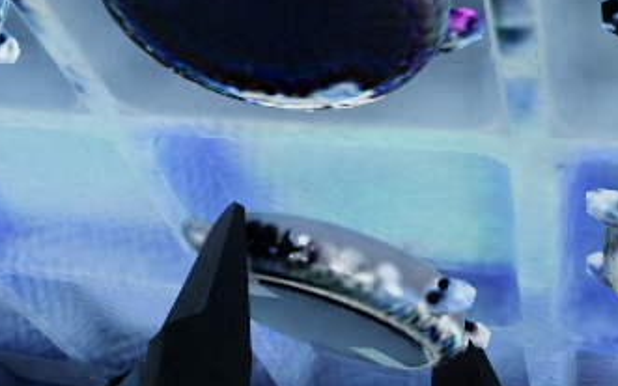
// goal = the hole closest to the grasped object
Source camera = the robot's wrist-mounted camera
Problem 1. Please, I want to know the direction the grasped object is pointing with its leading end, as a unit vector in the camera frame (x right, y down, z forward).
[0.34, -0.85, 0.41]
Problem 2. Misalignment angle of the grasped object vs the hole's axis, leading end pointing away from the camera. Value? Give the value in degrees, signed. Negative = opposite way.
-8
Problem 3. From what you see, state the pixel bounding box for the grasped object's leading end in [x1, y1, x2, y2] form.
[227, 202, 461, 306]
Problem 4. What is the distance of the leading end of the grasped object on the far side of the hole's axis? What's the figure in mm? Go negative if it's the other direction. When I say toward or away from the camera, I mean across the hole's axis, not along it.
-0.7
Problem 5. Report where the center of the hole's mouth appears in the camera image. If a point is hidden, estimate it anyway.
(345, 239)
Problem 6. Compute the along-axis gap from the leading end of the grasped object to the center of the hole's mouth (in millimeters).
3.7
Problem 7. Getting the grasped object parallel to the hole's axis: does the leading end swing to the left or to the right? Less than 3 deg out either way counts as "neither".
Left
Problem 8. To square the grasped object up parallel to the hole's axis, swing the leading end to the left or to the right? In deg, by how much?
6 deg left
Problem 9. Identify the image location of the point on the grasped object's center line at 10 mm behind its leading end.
(323, 312)
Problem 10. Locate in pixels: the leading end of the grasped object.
(341, 257)
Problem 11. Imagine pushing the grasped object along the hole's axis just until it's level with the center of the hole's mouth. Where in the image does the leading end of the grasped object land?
(345, 238)
